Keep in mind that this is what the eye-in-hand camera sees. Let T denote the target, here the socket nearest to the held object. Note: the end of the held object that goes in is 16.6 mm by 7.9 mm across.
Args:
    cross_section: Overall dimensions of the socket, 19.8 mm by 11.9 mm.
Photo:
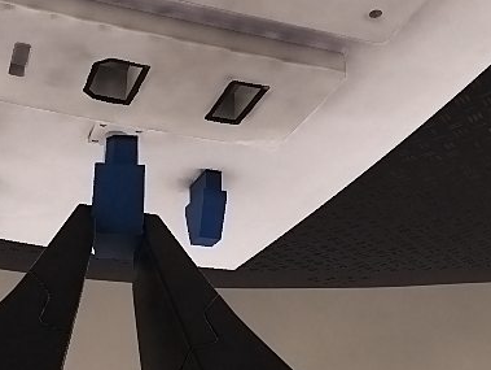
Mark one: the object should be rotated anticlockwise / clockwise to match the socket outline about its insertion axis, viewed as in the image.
clockwise

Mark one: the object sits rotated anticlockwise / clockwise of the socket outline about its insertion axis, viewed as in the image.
anticlockwise

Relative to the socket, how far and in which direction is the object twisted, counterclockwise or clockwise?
It's twisted 16° counterclockwise.

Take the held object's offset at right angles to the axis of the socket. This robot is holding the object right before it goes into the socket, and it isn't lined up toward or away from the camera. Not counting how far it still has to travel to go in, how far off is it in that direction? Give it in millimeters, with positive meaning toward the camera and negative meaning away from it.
+5 mm

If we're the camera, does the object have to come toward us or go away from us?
away from us

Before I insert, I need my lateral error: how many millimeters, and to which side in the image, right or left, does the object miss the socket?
4 mm, right

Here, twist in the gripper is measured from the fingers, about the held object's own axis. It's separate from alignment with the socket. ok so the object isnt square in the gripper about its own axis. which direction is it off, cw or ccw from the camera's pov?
ccw

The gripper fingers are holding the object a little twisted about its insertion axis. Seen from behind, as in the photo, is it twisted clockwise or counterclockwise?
Counterclockwise

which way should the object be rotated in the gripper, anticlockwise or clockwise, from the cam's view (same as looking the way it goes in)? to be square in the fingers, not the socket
clockwise
